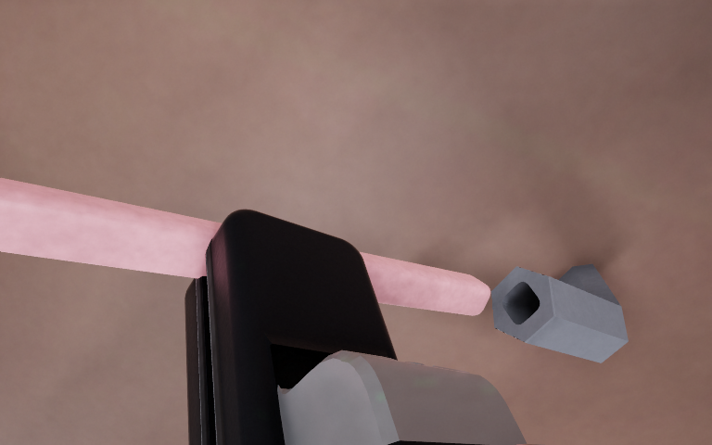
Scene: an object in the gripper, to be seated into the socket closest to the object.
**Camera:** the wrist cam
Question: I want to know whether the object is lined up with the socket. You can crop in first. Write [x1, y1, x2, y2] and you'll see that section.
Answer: [340, 180, 540, 380]
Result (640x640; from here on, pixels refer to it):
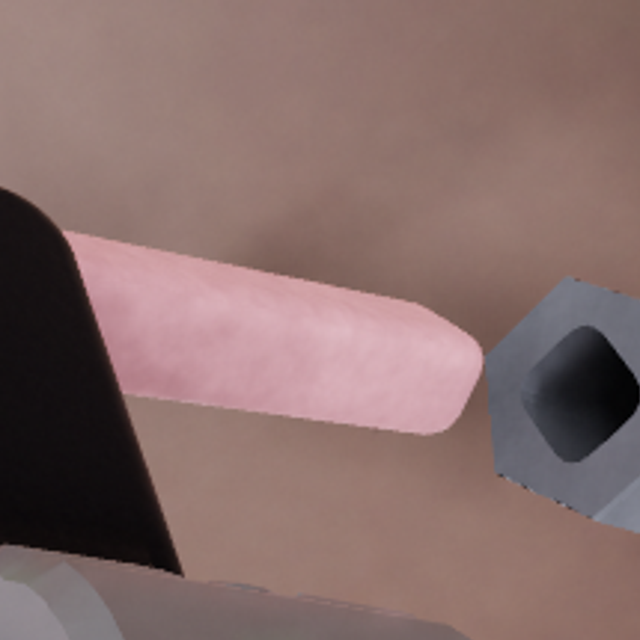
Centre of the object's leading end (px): (442, 371)
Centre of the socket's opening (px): (578, 393)
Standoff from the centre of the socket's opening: 10.7 mm
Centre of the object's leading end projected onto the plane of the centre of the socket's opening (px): (538, 403)
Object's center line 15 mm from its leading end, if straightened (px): (289, 321)
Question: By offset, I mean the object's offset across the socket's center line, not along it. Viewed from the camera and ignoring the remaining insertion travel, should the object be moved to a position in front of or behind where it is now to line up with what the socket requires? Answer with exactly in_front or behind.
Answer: in_front
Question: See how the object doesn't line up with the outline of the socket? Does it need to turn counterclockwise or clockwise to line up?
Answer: clockwise
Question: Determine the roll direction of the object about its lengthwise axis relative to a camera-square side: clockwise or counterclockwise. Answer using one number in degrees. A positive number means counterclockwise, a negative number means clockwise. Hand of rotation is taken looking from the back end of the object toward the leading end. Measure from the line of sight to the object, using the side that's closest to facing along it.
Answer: -20.6
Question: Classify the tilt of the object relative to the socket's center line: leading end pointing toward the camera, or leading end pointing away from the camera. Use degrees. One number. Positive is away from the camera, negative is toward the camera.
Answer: 5.2
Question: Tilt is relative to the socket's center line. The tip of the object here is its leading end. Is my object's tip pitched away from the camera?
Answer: Yes.
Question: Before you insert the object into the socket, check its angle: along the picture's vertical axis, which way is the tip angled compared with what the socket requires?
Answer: Up
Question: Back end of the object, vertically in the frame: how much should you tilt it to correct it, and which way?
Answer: 5.0°, up
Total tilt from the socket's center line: 7.2°
